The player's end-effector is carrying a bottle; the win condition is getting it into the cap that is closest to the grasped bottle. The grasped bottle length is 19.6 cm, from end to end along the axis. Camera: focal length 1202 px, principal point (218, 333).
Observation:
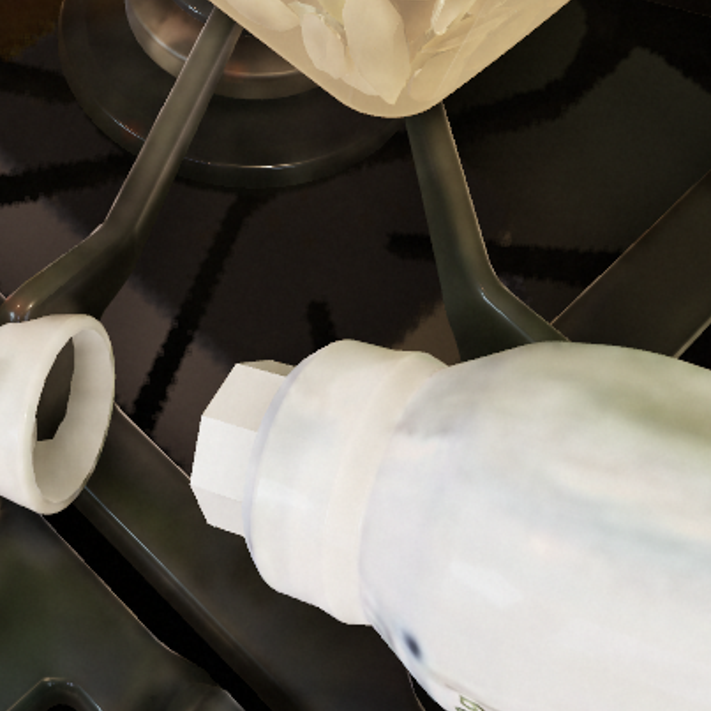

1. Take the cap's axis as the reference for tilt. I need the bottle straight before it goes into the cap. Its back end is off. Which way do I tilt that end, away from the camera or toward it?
Away from the camera.

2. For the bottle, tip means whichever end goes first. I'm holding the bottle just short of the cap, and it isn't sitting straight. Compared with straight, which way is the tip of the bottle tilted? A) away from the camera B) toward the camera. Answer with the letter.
A

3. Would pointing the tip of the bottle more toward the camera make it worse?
No

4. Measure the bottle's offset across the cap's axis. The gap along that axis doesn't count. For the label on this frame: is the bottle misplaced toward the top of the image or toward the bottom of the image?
Top

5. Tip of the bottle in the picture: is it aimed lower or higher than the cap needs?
higher
